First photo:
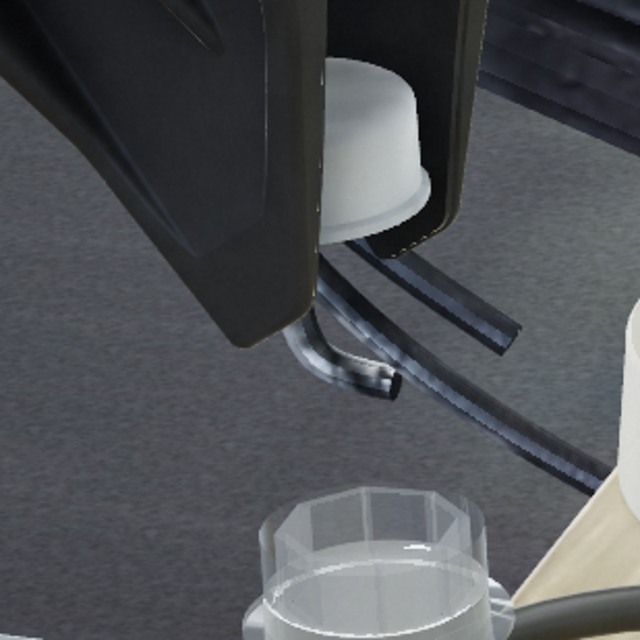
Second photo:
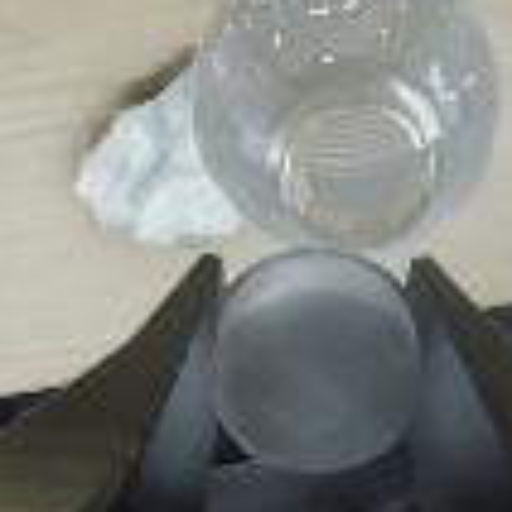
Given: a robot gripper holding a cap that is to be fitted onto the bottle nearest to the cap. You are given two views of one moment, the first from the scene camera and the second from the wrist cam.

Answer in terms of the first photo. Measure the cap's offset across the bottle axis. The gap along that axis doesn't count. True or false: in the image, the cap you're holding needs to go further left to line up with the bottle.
False
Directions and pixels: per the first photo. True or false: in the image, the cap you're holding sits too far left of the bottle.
True
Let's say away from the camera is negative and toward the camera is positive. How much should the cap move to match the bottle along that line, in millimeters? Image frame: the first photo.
+12.1 mm
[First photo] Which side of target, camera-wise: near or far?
Far.
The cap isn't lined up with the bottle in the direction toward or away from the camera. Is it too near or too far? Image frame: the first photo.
Too far
